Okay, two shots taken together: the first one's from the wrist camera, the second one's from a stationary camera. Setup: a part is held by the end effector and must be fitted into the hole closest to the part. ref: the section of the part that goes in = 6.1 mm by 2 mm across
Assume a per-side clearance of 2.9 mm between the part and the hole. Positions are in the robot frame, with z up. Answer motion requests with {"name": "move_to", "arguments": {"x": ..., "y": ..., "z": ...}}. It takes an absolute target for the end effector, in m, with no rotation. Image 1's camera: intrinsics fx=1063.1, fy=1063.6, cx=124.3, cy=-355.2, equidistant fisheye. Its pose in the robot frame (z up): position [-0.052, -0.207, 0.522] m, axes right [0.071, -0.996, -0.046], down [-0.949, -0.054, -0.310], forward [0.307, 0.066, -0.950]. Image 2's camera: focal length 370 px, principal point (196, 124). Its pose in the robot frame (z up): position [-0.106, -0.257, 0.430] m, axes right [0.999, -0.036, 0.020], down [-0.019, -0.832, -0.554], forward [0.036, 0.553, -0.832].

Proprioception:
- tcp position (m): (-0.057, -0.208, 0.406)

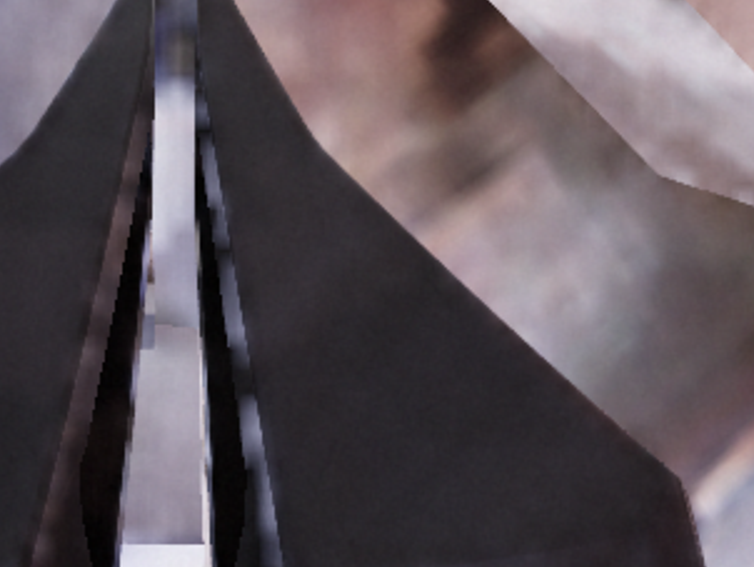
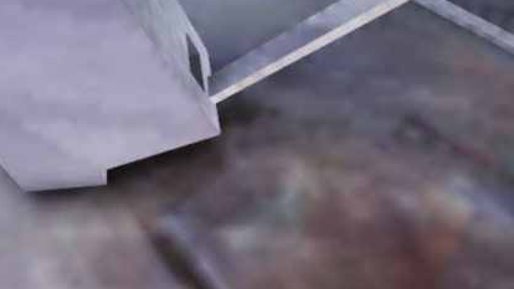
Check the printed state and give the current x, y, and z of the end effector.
(-0.057, -0.208, 0.406)
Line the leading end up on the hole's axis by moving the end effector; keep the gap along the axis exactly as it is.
{"name": "move_to", "arguments": {"x": -0.057, "y": -0.199, "z": 0.405}}
